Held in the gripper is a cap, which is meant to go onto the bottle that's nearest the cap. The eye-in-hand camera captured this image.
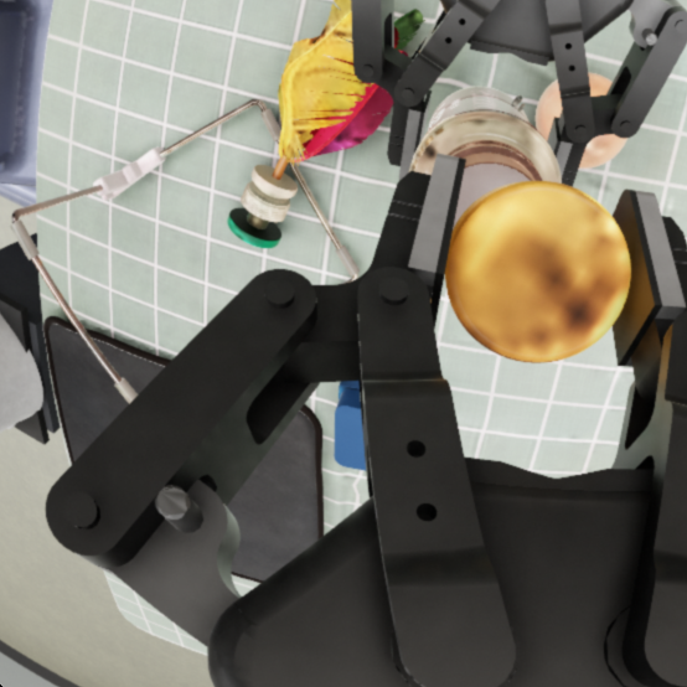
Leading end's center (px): (530, 265)
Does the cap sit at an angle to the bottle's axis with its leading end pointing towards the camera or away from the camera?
Away
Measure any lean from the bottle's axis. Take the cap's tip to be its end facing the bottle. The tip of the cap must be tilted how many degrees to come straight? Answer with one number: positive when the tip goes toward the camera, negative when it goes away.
+14.3°
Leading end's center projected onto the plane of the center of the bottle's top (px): (519, 222)
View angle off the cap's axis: 10.1 degrees
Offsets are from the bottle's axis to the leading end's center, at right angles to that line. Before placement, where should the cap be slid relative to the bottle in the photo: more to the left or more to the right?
It should be slid more to the left.
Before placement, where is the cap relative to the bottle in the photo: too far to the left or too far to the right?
It's too far to the right.
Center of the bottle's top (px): (488, 220)
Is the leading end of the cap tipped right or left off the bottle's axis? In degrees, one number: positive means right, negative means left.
-4.4
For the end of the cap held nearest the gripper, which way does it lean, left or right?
right
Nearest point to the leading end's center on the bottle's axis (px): (492, 263)
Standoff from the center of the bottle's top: 34.4 mm
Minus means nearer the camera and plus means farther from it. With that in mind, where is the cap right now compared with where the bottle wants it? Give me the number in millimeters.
+2.2 mm
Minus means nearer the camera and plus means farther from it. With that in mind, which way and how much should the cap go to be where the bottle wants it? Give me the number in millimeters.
-2.2 mm
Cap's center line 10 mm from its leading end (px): (536, 271)
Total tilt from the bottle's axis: 15.0 degrees
